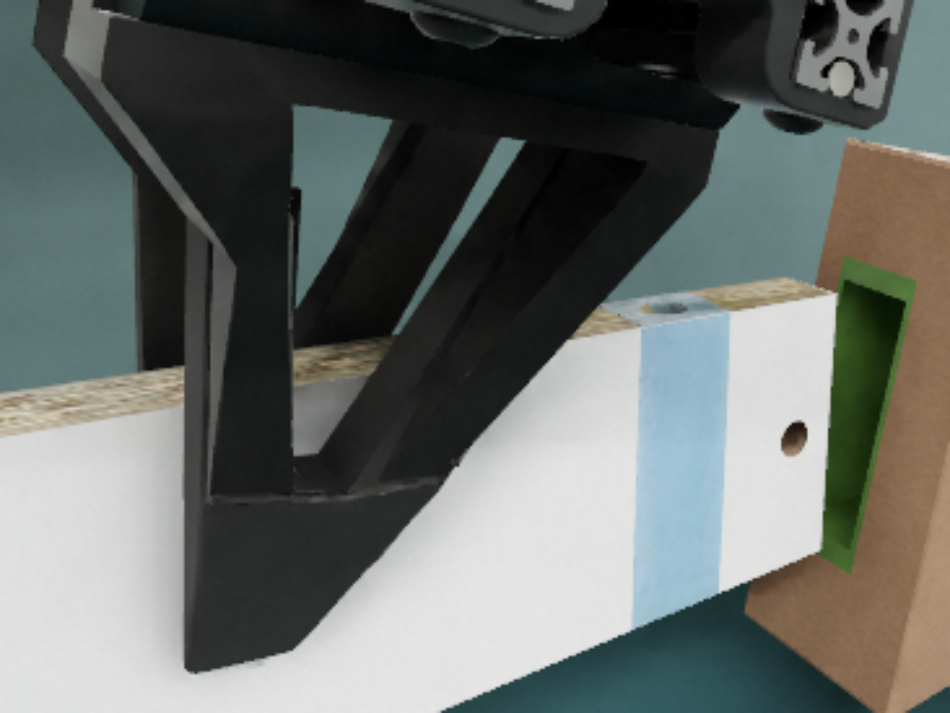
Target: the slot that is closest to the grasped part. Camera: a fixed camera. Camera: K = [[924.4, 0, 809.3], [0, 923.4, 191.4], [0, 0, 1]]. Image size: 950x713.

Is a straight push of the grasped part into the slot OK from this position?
No. Tilt the grasped part's back end 5° up in the image and 8° closer to the camera, pivoting on its leading end. Roll it 4° clockwise, as seen from its back end. Move the grasped part 2 mm down in the image and 1 mm closer to the camera. Then push it straight in.
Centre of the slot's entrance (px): (847, 412)
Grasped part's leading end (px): (802, 411)
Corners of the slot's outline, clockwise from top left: (844, 278), (906, 301), (850, 550), (792, 514)
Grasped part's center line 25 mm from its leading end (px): (701, 440)
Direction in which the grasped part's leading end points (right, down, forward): [0.74, -0.05, 0.67]
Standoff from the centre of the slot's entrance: 13 mm
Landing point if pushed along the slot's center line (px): (844, 405)
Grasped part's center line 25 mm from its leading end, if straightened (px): (711, 426)
